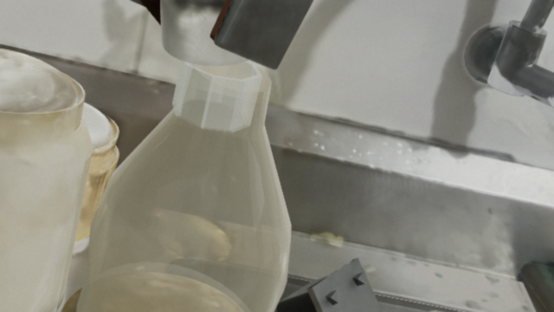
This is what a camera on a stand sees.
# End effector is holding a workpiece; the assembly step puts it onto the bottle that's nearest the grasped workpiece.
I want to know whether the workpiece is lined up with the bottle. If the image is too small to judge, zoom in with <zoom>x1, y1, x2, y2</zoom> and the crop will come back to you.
<zoom>70, 0, 290, 220</zoom>
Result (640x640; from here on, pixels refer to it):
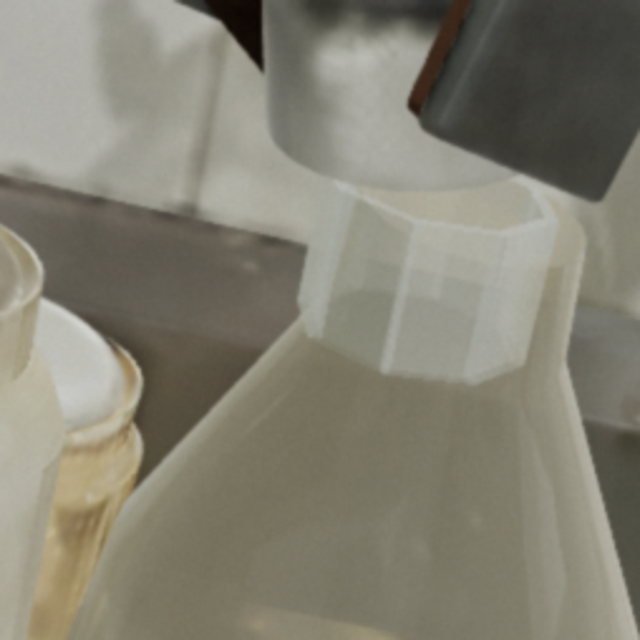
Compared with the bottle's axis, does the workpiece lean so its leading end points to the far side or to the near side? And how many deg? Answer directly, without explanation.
Far side, 11°
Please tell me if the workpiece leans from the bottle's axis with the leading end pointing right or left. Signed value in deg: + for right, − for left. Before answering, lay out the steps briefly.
Leading end at (416, 119)
10 mm back along its center line: (417, 27)
If it were straight, that would be at (437, 24)
The difference has a component of 19.1 px left
At about 10.25 px/mm, that's 19.1 / 10.25 = 1.9 mm
Its upper end leans asin(1.9 / 10) = 11° that way, so its leading end points right
=> 11
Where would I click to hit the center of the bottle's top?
(443, 187)
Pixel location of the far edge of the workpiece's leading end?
(427, 54)
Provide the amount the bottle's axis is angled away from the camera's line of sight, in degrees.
72°
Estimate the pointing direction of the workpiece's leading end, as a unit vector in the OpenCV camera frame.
[-0.05, 0.81, 0.58]
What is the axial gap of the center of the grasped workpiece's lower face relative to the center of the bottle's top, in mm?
6.4 mm
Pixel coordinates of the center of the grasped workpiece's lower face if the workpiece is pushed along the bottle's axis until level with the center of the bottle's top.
(403, 178)
